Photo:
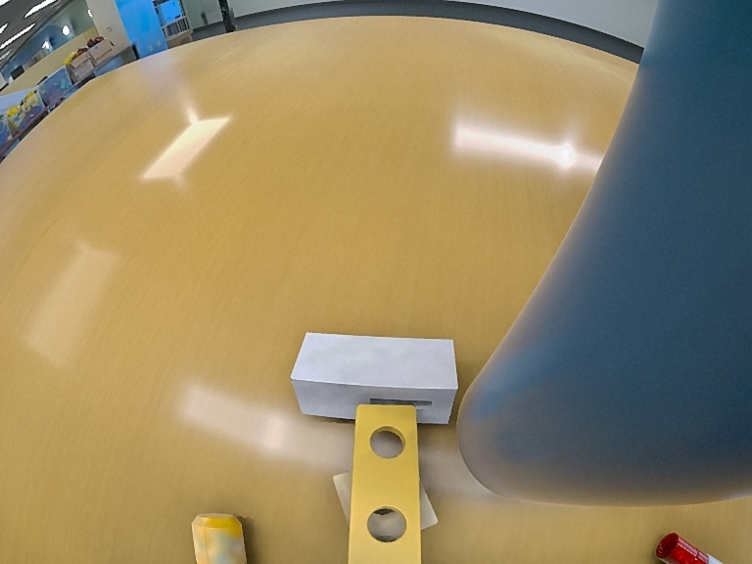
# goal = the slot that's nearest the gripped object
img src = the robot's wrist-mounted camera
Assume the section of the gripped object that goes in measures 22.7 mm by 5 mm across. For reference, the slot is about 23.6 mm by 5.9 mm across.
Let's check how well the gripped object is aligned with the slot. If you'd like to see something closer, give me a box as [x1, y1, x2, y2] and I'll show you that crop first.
[280, 334, 510, 564]
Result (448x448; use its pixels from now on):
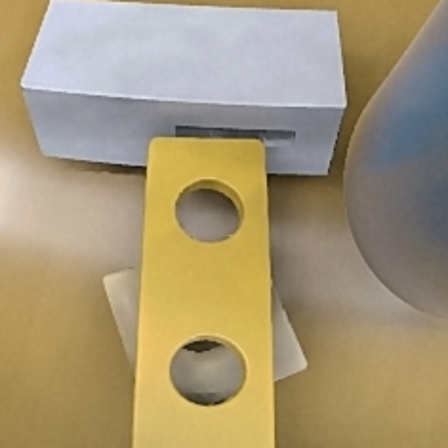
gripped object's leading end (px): x=207, y=141
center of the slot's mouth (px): x=234, y=137
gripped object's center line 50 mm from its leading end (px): x=202, y=396
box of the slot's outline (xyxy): [174, 125, 295, 147]
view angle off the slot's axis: 55 degrees
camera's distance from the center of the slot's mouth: 13.0 cm
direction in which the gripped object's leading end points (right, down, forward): [0.03, -0.67, 0.74]
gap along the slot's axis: 2 mm
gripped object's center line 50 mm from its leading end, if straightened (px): x=182, y=389
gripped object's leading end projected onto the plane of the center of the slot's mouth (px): x=208, y=134
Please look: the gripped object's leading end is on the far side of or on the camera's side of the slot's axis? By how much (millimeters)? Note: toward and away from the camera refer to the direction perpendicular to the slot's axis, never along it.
0 mm
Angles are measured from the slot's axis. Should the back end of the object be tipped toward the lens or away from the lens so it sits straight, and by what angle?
Toward the lens, 9°
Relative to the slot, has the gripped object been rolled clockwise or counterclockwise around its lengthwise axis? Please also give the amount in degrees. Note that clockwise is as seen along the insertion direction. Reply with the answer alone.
clockwise, 7 degrees
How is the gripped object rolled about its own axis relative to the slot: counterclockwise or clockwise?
clockwise
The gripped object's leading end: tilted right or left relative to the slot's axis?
left
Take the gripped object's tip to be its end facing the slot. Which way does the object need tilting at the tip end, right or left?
Right
